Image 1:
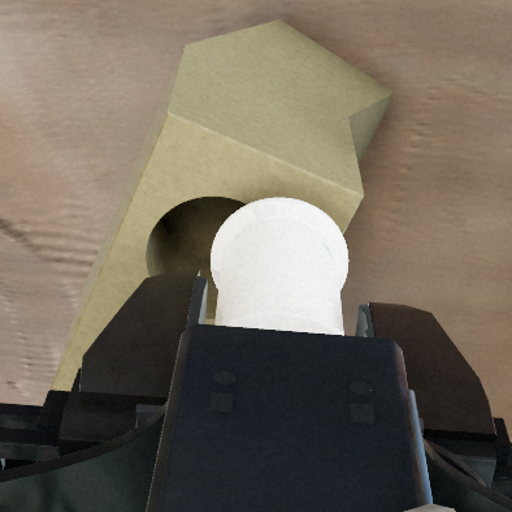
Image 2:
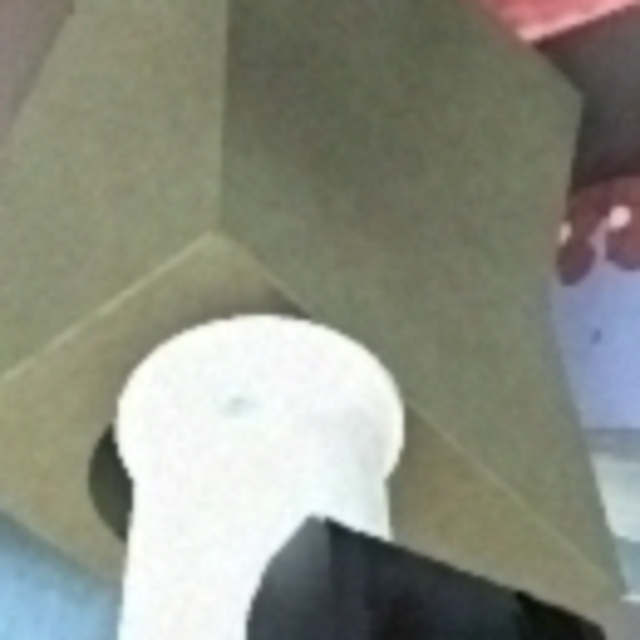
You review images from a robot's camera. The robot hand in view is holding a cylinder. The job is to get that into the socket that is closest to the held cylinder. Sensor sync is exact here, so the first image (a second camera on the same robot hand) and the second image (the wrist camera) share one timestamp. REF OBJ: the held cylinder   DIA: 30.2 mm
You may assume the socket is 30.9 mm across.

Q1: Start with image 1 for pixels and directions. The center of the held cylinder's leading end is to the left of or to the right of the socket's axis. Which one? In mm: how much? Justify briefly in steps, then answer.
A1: Leading end at (279, 259), socket at (214, 259)
Gap along the axis ≈ 4.3 mm
Pushed straight in, it lands at (279, 251)
Its miss has a component of 64.4 px right
Scale that way ≈ 4.45 px/mm
Offset = 64.4 / 4.45 = 14.5 mm
Answer: Right, 14.5 mm
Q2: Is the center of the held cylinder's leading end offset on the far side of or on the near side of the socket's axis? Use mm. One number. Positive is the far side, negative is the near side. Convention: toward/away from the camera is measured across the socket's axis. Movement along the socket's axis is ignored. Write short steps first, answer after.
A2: Image 1: leading end at (279, 259), socket at (214, 259)
Image 2: leading end at (260, 421), socket at (223, 482)
Let g be the gap along the axis, d the offset away from image 1's camera, and s the offset to the right in image 1
s ≈ 14.5 mm
In image 1 it looks -1.4 mm out along the axis: 0.45 g + 0.89 d - 0.06 s = -1.4
In image 2 it looks -6.2 mm out along the axis: 0.75 g + 0.28 d - 0.59 s = -6.2
Solving: g = 4.1 mm, d = -2.7 mm
Answer: -2.7
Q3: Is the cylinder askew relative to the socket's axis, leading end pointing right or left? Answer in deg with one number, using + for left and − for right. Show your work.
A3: Leading end at (279, 259)
20 mm back along its center line: (279, 304)
If it were straight, that would be at (280, 304)
The difference has a component of 1.3 px left
At about 4.9 px/mm, that's 1.3 / 4.9 = 0.3 mm
Its tail end leans asin(0.3 / 20) = 1° that way, so its leading end points right
Answer: -1
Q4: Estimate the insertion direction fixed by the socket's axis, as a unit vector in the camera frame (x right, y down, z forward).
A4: [-0.01, -0.47, 0.88]
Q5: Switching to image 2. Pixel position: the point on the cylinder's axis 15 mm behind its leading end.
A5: (260, 540)
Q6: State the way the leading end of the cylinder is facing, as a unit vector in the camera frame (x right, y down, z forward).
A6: [-0.02, -0.49, 0.87]
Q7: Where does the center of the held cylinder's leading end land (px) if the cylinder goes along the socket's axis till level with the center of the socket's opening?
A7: (260, 391)
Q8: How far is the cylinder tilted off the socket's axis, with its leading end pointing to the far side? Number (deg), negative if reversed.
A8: -1
